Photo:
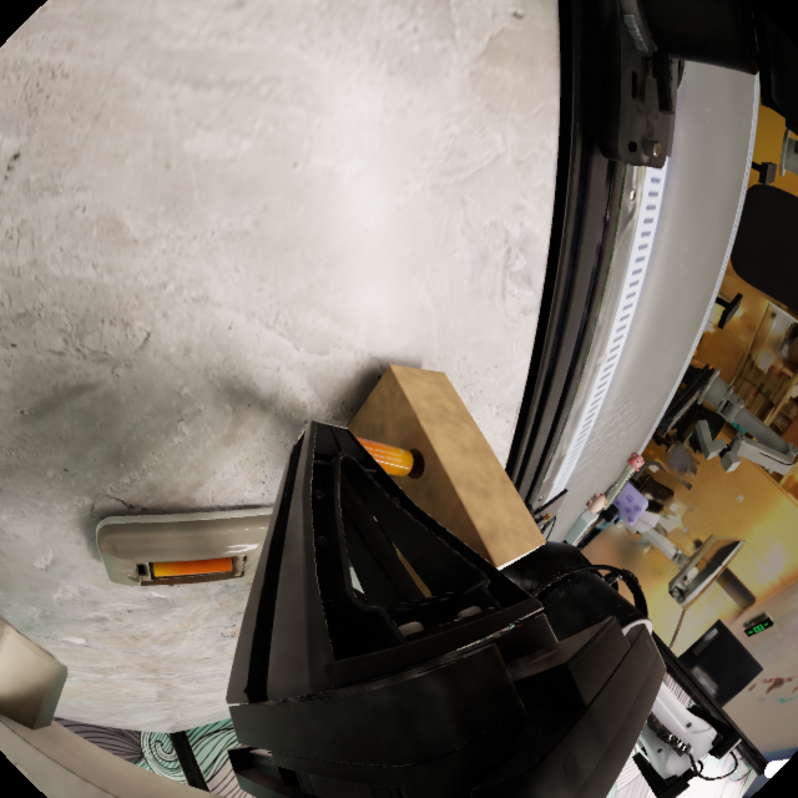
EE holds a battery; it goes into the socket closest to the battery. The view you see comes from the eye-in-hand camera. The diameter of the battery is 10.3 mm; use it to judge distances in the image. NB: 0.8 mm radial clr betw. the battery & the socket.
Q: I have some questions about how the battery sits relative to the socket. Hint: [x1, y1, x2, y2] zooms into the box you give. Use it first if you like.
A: [360, 400, 490, 530]
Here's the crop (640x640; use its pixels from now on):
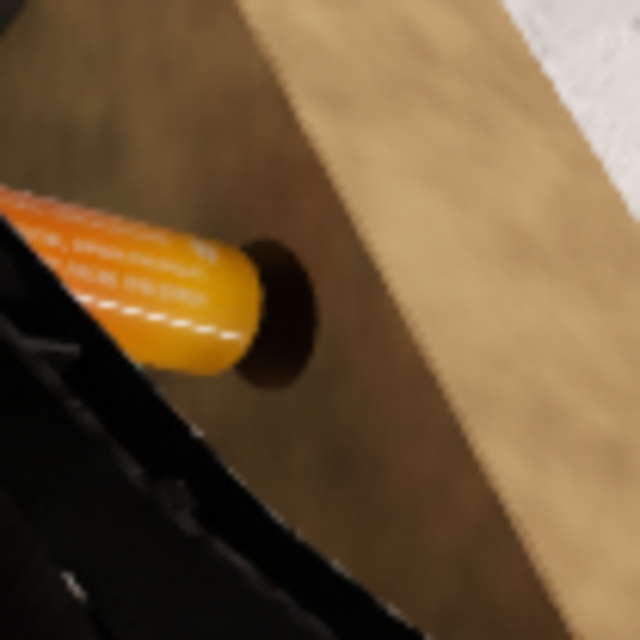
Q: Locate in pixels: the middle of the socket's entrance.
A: (265, 314)
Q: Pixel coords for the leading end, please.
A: (221, 311)
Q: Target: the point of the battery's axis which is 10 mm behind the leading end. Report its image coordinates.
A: (121, 289)
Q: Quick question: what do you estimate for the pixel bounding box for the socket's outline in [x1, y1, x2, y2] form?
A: [215, 238, 317, 390]
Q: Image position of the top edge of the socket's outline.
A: (258, 238)
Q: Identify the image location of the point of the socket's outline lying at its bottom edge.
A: (271, 391)
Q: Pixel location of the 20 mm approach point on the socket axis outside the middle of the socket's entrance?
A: (53, 331)
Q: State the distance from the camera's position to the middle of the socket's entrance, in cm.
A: 14.1 cm
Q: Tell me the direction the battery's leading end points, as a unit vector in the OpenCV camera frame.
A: [0.74, 0.27, 0.61]
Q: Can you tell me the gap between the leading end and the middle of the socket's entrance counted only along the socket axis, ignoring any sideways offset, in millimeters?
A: 3 mm
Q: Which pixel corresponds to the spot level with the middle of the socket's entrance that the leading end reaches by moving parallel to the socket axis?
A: (251, 308)
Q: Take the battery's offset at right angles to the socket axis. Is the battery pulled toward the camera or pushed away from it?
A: pushed
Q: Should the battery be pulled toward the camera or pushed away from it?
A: pulled
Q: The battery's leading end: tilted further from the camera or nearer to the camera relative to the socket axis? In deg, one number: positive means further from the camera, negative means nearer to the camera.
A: +2
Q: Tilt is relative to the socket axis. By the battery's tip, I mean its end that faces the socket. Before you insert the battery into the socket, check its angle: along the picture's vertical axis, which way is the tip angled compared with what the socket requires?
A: Down
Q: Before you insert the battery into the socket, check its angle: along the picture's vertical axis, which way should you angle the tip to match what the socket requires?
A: Up
